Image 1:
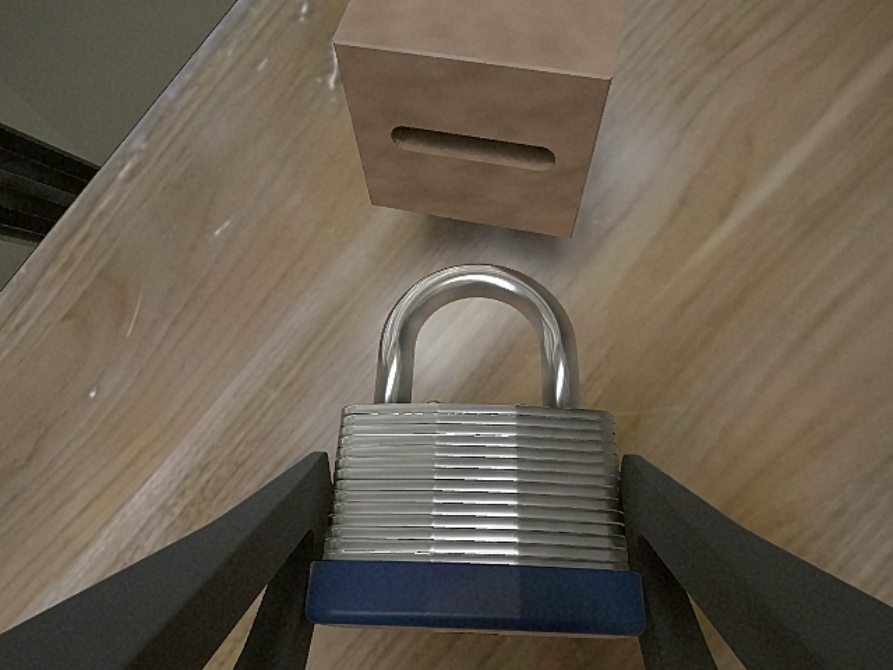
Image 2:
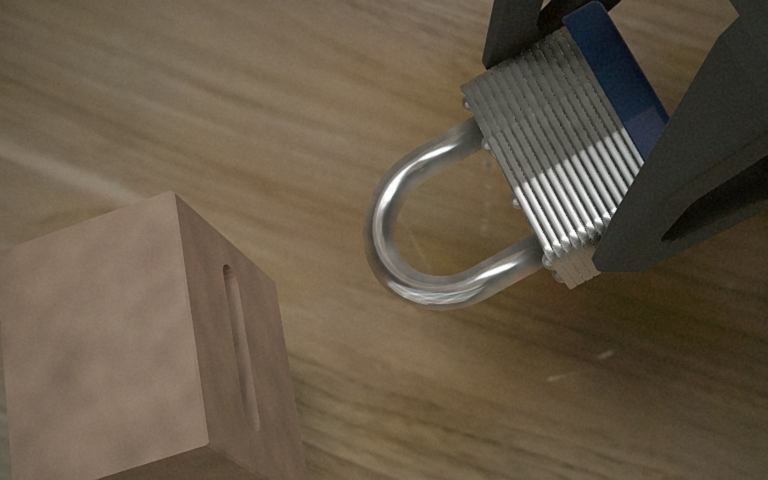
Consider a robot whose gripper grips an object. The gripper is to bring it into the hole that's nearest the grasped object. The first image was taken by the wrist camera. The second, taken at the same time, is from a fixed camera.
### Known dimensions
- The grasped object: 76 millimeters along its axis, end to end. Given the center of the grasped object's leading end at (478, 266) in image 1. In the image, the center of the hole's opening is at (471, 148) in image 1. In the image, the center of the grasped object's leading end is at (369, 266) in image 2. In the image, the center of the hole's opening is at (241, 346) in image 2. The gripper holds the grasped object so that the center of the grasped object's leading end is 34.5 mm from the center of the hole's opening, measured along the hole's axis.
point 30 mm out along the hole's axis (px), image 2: (359, 308)
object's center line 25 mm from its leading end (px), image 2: (463, 214)
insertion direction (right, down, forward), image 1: [0.23, -0.88, 0.42]
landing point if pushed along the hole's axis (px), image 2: (235, 311)
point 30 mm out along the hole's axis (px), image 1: (444, 244)
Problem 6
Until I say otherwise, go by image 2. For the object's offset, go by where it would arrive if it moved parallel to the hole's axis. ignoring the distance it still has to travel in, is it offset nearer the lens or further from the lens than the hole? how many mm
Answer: further from the lens, 3.7 mm
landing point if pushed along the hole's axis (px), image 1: (507, 152)
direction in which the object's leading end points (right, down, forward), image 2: [-0.86, 0.48, 0.15]
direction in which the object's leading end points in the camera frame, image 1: [0.04, -0.89, 0.46]
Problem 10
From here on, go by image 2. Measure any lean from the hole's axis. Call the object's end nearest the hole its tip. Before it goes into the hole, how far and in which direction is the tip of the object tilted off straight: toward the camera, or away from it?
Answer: 4° toward the camera
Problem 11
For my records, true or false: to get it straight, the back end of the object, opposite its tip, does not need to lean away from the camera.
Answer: True
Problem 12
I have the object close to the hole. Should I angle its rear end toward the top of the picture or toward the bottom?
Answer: Bottom
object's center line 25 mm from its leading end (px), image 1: (477, 365)
